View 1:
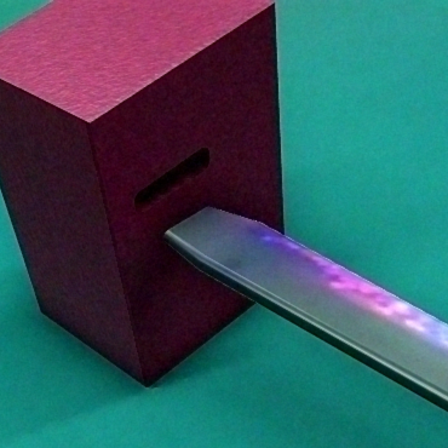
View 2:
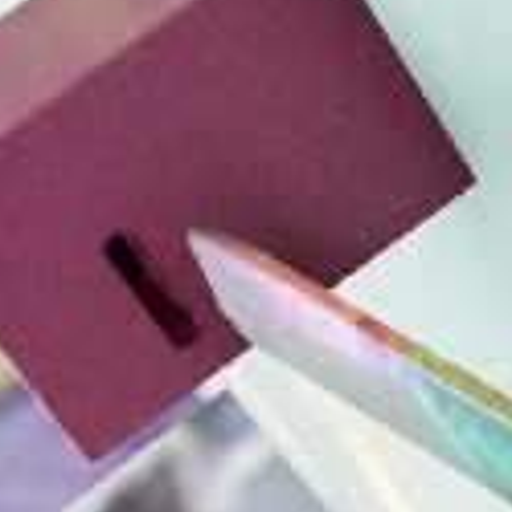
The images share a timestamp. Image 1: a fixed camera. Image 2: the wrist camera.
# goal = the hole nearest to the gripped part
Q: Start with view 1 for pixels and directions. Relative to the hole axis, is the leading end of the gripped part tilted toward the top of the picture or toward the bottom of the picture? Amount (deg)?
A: up, 1°
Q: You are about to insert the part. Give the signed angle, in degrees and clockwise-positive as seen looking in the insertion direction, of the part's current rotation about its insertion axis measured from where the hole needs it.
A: +10°
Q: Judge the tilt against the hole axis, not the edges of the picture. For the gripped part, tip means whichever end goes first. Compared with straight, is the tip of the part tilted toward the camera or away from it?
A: The tip is tilted 6° toward the camera.
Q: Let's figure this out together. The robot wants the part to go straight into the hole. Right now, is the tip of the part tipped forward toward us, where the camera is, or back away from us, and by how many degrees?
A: Forward toward us, 6 degrees.
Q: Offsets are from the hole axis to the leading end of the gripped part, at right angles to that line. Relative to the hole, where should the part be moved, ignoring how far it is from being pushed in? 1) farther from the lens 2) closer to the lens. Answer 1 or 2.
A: 2
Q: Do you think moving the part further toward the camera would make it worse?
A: No
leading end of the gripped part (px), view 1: (187, 223)
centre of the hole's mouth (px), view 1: (172, 180)
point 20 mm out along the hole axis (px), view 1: (280, 235)
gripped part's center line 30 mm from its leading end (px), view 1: (362, 320)
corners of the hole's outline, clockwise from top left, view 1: (133, 196), (208, 143), (210, 165), (137, 217)
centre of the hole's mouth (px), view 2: (154, 290)
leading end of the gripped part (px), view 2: (212, 270)
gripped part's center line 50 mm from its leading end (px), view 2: (421, 395)
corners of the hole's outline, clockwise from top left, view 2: (98, 245), (129, 224), (207, 332), (178, 354)
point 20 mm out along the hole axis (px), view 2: (216, 355)
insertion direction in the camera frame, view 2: [-0.44, -0.33, 0.83]
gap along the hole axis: 3 mm
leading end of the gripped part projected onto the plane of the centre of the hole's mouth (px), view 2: (204, 262)
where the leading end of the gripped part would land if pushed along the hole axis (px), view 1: (174, 215)
